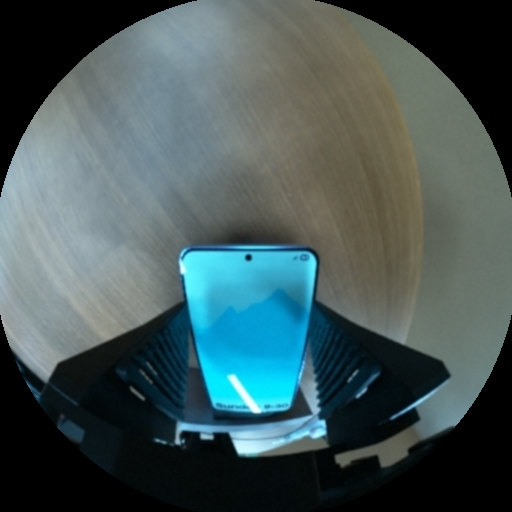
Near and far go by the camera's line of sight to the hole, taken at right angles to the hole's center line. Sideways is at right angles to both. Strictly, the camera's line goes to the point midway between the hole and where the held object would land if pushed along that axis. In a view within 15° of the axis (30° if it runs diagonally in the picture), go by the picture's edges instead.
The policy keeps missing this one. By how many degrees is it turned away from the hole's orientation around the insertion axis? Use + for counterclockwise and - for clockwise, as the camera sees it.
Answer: -15°
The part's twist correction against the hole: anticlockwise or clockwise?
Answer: The twist correction is anticlockwise.
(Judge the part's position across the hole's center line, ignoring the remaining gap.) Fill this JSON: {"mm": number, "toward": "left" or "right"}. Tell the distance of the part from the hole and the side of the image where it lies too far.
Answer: {"mm": 3.5, "toward": "left"}
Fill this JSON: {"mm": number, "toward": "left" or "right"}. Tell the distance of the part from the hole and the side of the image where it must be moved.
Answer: {"mm": 3.5, "toward": "right"}
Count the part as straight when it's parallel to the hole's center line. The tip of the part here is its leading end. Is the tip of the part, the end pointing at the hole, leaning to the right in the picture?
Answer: Yes
